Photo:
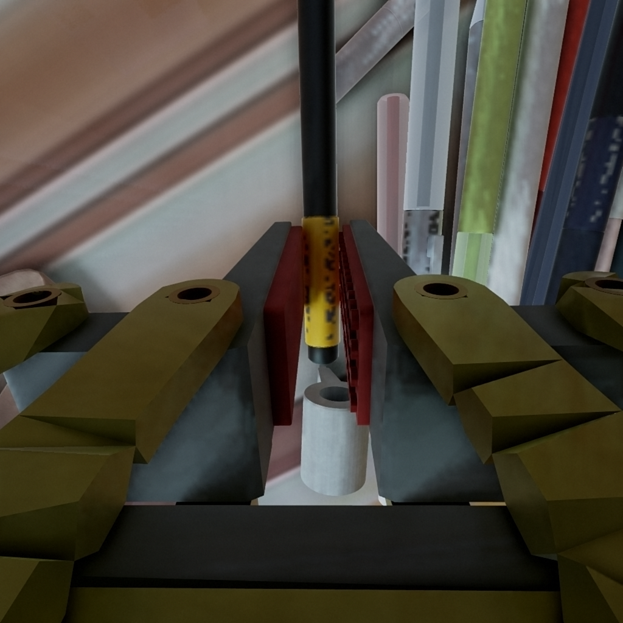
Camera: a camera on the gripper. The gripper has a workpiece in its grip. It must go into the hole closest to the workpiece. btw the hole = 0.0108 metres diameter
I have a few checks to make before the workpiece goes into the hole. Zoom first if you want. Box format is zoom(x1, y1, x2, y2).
zoom(220, 240, 410, 430)
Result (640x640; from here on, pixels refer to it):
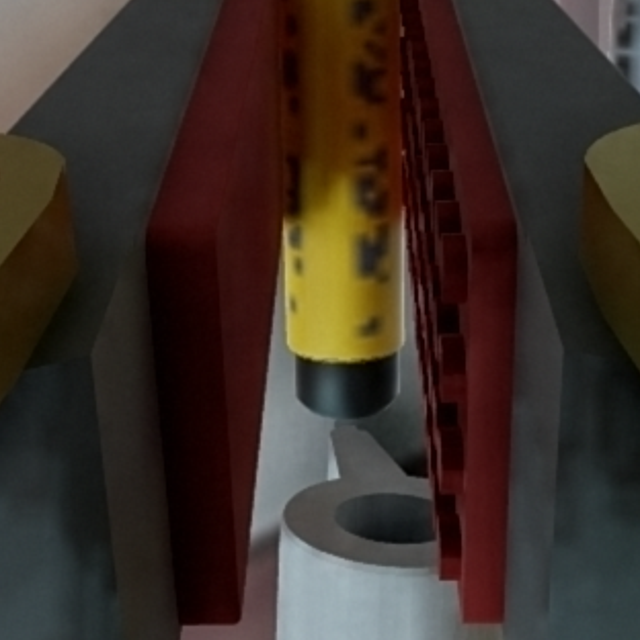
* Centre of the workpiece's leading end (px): (347, 405)
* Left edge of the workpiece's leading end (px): (295, 405)
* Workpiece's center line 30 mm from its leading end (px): (339, 56)
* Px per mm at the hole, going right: 11.5
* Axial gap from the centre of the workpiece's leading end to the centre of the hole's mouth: 9.9 mm
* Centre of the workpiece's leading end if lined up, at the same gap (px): (401, 410)
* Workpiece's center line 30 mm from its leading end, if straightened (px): (363, 56)
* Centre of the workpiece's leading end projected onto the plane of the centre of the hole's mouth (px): (342, 512)

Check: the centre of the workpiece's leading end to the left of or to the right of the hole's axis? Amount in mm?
Left, 4.7 mm

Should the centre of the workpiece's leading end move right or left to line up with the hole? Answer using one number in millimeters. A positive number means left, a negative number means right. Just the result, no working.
-4.7
